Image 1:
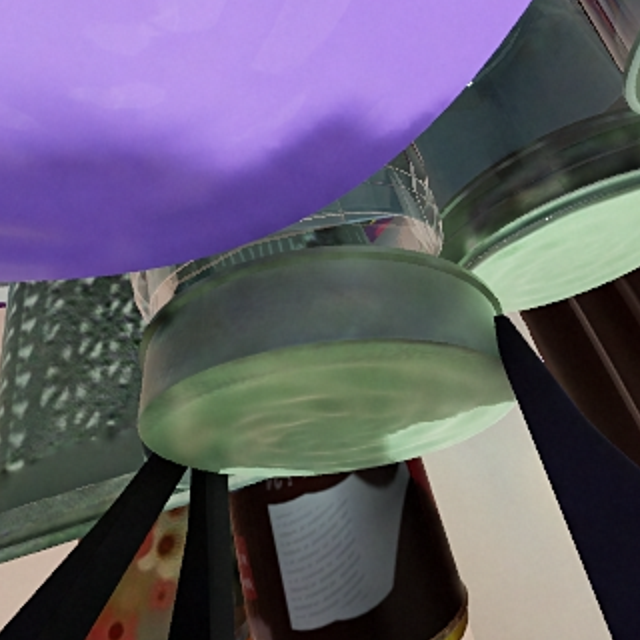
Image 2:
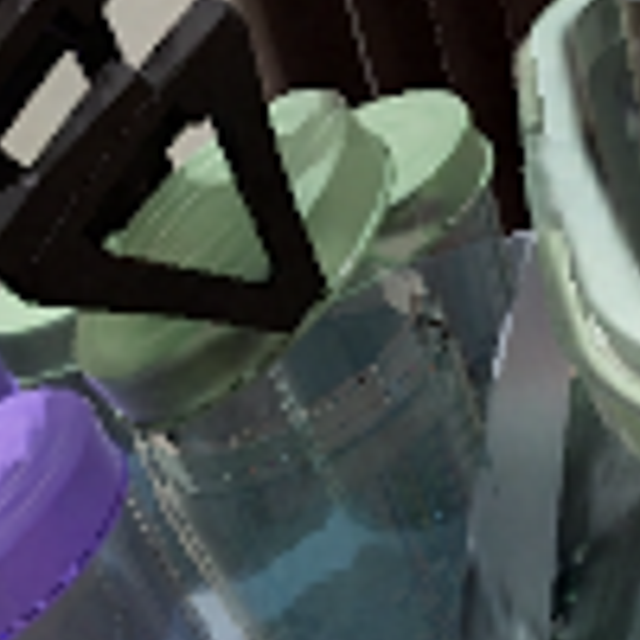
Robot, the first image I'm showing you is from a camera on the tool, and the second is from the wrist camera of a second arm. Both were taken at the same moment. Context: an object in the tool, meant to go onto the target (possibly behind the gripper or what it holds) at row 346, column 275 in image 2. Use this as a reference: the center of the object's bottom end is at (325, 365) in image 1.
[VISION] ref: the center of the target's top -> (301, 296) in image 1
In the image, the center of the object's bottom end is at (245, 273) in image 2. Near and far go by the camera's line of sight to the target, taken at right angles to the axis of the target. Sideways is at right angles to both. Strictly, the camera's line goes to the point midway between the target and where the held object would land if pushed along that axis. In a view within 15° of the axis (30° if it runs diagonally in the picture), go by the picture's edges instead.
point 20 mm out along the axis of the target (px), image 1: (318, 360)
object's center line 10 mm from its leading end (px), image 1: (329, 399)
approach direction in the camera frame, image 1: [-0.26, -0.91, 0.31]
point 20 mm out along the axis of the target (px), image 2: (249, 282)
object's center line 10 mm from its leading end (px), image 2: (222, 248)
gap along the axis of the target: 22.2 mm
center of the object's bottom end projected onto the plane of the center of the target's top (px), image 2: (274, 344)
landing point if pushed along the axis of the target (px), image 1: (305, 294)

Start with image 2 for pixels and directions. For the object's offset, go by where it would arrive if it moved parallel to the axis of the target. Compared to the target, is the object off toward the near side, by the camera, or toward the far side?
Toward the far side, 1.6 mm.

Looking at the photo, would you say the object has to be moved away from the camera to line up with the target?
No

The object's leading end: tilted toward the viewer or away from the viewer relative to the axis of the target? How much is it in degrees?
5° away

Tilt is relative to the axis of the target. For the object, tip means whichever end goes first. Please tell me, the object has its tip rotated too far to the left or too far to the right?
Too far to the right.

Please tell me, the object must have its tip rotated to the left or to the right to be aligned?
To the left.

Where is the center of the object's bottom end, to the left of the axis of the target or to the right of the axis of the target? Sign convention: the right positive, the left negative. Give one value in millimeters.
-0.2
